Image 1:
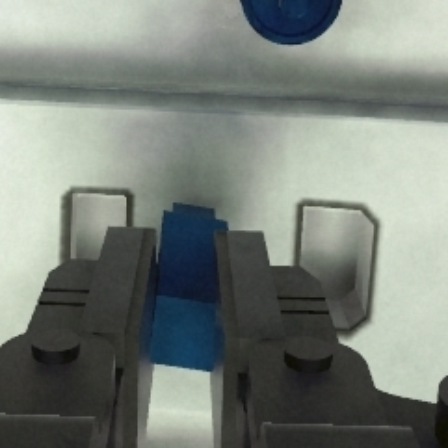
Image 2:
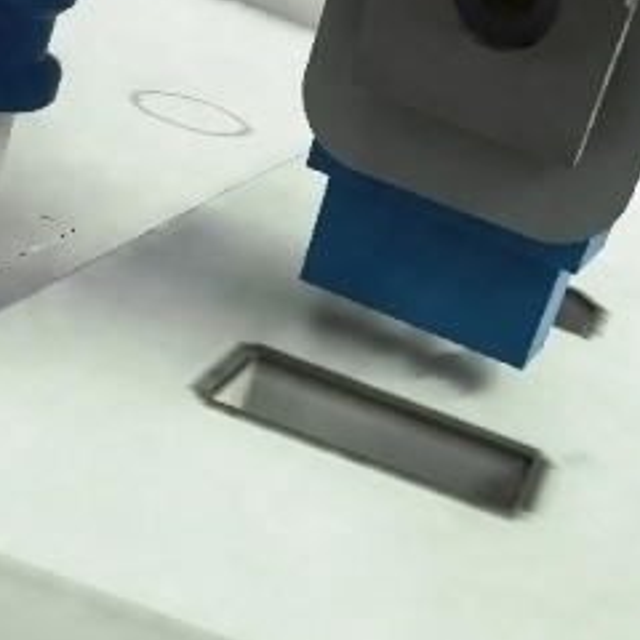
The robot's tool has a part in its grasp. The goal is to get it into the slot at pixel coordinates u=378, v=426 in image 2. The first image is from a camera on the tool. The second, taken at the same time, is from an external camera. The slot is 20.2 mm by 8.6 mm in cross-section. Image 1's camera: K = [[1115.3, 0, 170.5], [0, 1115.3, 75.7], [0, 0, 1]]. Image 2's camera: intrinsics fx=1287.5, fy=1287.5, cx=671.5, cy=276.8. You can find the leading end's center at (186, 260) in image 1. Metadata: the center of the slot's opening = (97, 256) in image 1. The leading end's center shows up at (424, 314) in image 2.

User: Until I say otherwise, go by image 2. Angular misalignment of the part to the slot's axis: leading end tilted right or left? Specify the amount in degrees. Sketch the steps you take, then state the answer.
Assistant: Leading end at (424, 314)
10 mm back along its center line: (466, 192)
If it were straight, that would be at (466, 192)
The difference has a component of 0.1 px left
At about 13.89 px/mm, that's 0.1 / 13.89 = 0.0 mm
Its rear end leans asin(0.0 / 10) = 0° that way
Final answer: 0°
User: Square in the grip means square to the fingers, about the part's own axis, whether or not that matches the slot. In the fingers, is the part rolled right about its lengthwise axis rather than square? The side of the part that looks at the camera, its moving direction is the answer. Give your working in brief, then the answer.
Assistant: Across its leading end, its midline runs from (314, 268) to (534, 359)
Square in the fingers, that would run from (310, 271) to (536, 355)
So it's rolled about 5° left
Final answer: no
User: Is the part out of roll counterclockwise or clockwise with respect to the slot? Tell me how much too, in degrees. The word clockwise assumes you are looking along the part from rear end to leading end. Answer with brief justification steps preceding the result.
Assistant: Across its leading end, its midline runs from (314, 268) to (534, 359)
Matched to the slot, that would run from (311, 271) to (536, 356)
So it's rolled about 4° clockwise
Final answer: clockwise, 4°
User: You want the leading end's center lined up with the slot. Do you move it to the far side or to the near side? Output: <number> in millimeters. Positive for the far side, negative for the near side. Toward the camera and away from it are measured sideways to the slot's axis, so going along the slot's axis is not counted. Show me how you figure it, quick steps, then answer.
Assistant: Image 2: leading end at (424, 314), slot at (378, 426)
Image 1: leading end at (186, 260), slot at (97, 256)
Let g be the gap along the axis, d the offset away from image 2's camera, and s the offset to the right in image 2
s ≈ 0.5 mm
In image 2 it looks 8.9 mm out along the axis: 0.9 g + 0.44 d = 8.9
In image 1 it looks 13.5 mm across the axis (right is positive): 0.96 d + 0.29 s = 13.5
Solving: g = 3.1 mm, d = 13.9 mm
Final answer: -13.9
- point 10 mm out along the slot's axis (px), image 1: (91, 281)
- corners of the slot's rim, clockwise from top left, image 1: (71, 193), (126, 195), (122, 318), (68, 316)
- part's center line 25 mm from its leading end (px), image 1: (187, 330)
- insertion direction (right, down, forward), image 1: [0.01, -0.21, 0.98]
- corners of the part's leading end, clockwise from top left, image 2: (297, 279), (330, 259), (543, 346), (524, 372)
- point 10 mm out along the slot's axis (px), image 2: (425, 289)
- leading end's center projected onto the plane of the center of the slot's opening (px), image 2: (411, 350)
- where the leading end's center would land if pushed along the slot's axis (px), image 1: (186, 252)
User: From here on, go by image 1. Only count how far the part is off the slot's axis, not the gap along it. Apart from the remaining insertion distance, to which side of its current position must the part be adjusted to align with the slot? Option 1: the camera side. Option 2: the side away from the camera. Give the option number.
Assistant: 2
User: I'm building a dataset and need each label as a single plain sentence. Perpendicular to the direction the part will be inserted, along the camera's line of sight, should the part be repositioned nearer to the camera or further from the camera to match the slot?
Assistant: It should be repositioned further from the camera.
